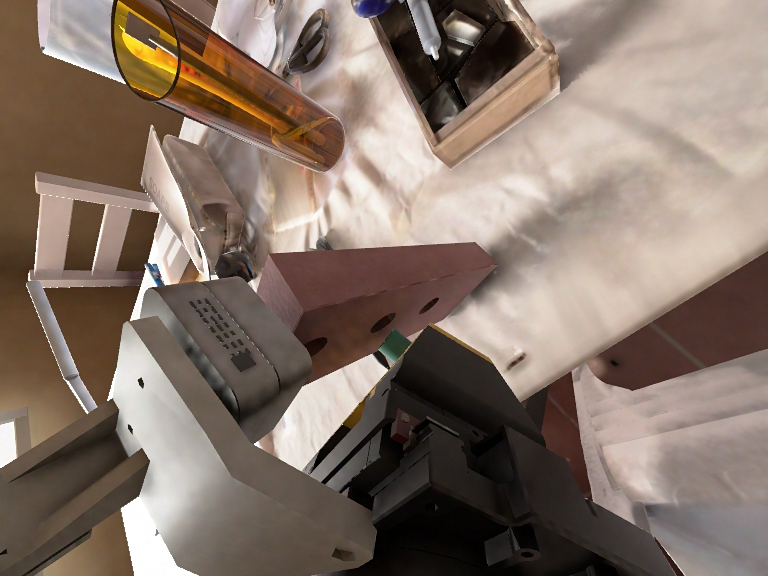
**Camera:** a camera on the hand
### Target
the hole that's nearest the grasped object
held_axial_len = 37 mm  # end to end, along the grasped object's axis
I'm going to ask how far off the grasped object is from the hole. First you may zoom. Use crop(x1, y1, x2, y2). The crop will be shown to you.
crop(320, 290, 420, 390)
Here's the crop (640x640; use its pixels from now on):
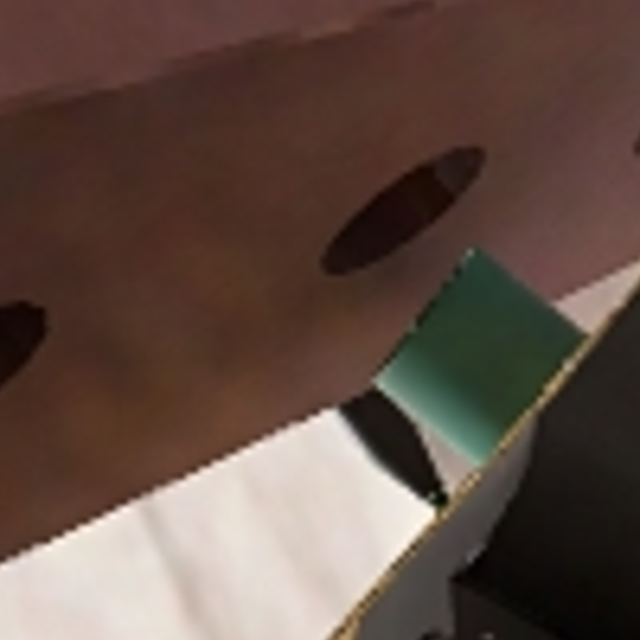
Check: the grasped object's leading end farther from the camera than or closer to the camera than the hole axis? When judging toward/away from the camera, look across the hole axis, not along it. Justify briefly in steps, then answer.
Leading end at (423, 310), hole at (404, 211)
Gap along the axis ≈ 5.6 mm
Pushed straight in, it lands at (386, 260)
Its miss has a component of 28.4 px farther from the camera
Scale that way ≈ 3.14 px/mm
Offset = 28.4 / 3.14 = 9.0 mm
=> farther
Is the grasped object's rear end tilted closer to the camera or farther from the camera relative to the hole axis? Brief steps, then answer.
If it were straight, the grasped object would be seen about 77° from end-on
It's seen about 90° from end-on
Its rear end leans 90 - 77 = 13° farther from the camera, so its leading end points closer to the camera
=> farther
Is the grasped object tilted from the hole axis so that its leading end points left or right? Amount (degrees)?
14 degrees left
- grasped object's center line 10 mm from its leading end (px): (512, 382)
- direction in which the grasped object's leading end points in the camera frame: [-0.78, -0.61, 0.11]
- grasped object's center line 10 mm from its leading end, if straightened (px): (490, 402)
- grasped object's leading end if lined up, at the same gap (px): (443, 263)
